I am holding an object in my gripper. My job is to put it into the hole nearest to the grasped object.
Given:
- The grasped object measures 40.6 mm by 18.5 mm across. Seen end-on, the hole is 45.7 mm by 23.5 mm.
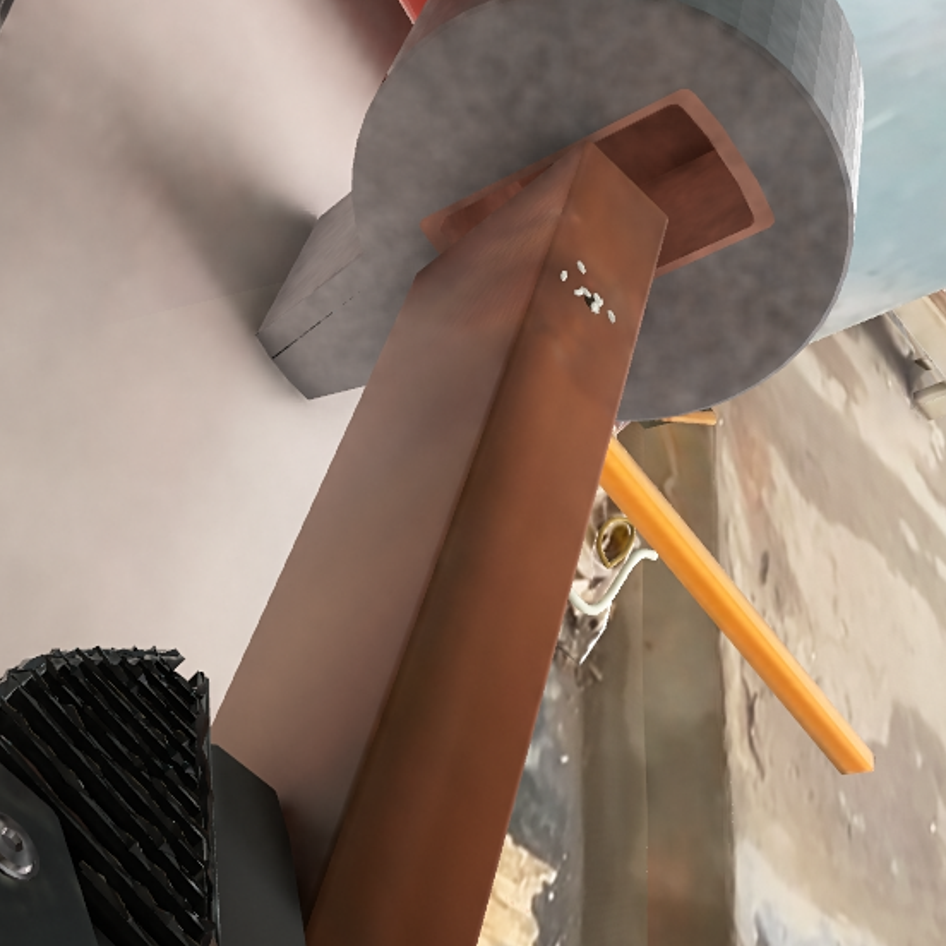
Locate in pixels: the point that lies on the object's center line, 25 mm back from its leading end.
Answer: x=504, y=340
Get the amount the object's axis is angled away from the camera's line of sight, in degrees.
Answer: 34.3
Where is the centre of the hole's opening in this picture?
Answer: x=594, y=221
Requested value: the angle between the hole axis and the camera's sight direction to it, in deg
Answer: 32.3
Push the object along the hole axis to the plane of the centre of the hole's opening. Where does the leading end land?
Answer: x=540, y=242
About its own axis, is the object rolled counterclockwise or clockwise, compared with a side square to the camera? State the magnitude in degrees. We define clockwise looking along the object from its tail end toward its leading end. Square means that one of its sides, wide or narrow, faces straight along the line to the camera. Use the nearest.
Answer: 27.9 degrees clockwise
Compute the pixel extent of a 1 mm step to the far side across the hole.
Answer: 5.5
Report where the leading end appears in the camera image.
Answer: x=537, y=249
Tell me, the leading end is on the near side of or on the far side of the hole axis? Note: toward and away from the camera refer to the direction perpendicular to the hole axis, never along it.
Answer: Far side
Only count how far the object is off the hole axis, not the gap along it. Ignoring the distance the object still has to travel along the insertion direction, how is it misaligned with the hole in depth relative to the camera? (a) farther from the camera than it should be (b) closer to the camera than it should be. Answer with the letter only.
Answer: a
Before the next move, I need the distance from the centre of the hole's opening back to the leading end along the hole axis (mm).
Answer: 2.0
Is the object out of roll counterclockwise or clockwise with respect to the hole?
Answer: Counterclockwise
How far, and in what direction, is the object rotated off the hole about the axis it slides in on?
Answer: 11.8 degrees counterclockwise
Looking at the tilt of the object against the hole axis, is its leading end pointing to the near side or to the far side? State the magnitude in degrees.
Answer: 0.6 degrees to the near side
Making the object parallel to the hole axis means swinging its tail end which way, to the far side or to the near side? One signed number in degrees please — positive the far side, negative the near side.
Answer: -0.6
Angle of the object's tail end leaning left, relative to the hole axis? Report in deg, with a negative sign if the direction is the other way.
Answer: 0.7
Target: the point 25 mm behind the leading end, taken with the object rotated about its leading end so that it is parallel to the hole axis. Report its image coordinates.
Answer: x=507, y=339
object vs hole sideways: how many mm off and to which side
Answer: 7.1 mm, left
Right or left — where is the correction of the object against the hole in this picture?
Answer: Right
